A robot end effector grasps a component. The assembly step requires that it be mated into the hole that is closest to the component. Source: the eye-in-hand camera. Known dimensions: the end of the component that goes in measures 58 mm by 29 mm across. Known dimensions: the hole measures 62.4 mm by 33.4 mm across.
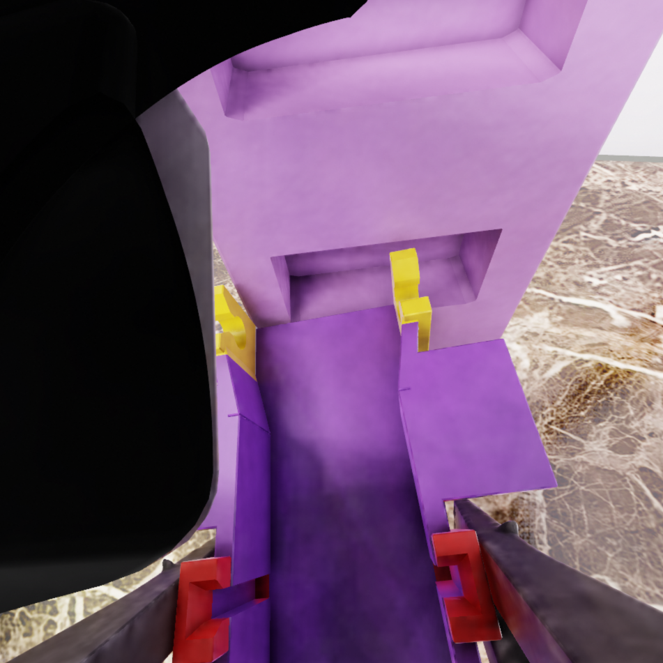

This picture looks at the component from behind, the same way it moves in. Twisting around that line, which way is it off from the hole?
Counterclockwise.

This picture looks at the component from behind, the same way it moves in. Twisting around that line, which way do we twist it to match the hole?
Clockwise.

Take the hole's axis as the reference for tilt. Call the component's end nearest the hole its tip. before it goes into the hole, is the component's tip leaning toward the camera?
yes

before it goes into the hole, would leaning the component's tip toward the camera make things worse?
yes

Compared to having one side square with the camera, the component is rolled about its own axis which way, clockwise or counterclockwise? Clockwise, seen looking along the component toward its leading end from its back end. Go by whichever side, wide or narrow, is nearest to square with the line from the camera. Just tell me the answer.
Counterclockwise

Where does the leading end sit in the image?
[316, 296]

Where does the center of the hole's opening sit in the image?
[384, 282]

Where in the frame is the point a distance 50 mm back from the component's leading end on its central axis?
[332, 481]

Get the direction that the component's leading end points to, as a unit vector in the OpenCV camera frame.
[-0.10, -0.85, 0.51]

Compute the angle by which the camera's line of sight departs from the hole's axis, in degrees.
51.7°

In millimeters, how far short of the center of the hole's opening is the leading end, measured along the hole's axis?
3.5 mm

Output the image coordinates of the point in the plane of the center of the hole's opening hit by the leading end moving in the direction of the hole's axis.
[315, 287]

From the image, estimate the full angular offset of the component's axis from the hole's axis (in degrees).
5.0°
